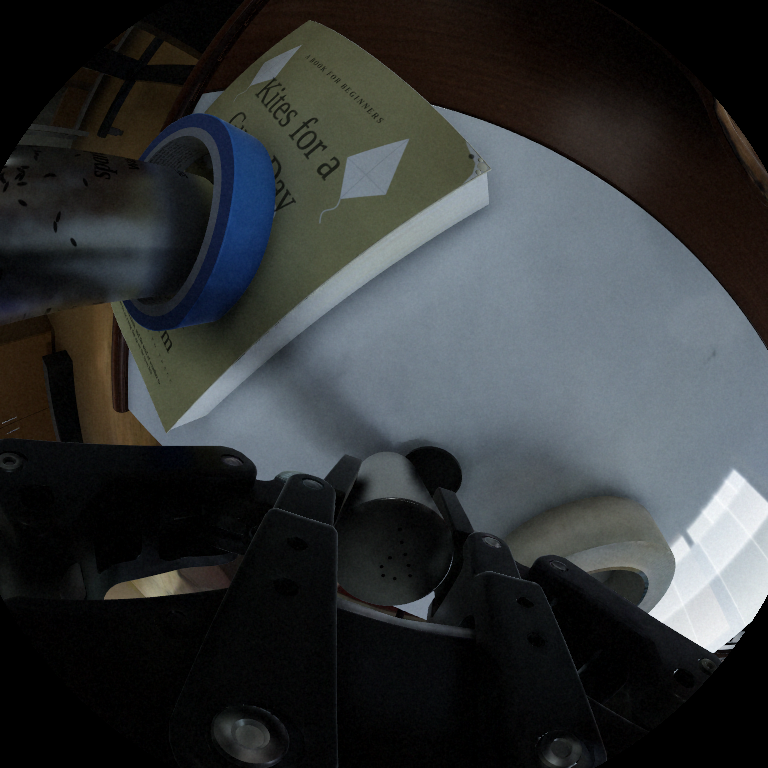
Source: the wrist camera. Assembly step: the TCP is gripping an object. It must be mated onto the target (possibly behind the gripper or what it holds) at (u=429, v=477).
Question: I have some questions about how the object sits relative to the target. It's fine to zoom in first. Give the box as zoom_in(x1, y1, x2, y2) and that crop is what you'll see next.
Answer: zoom_in(220, 410, 480, 670)
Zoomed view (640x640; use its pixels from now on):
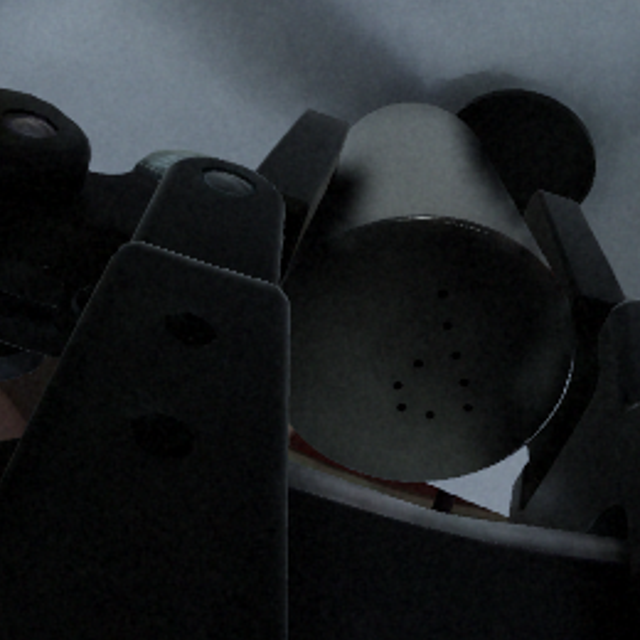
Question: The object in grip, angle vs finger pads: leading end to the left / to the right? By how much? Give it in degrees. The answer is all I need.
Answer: 1° left
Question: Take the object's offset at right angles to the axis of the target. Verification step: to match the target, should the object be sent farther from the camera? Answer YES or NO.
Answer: NO
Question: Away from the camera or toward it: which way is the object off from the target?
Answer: away
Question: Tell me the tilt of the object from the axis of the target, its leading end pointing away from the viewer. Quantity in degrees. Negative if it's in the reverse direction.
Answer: 25
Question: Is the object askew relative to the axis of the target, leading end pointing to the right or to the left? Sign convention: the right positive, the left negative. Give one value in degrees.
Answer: -9
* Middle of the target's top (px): [515, 165]
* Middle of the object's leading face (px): [410, 179]
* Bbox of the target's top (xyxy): [437, 94, 596, 228]
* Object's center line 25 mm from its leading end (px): [412, 215]
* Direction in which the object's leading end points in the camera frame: [0.00, 0.08, 1.00]
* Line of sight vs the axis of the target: 34°
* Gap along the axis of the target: 8.8 mm
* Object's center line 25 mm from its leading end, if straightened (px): [371, 257]
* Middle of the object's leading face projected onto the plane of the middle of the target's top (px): [421, 156]
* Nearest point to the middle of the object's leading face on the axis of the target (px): [508, 189]
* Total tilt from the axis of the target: 26°
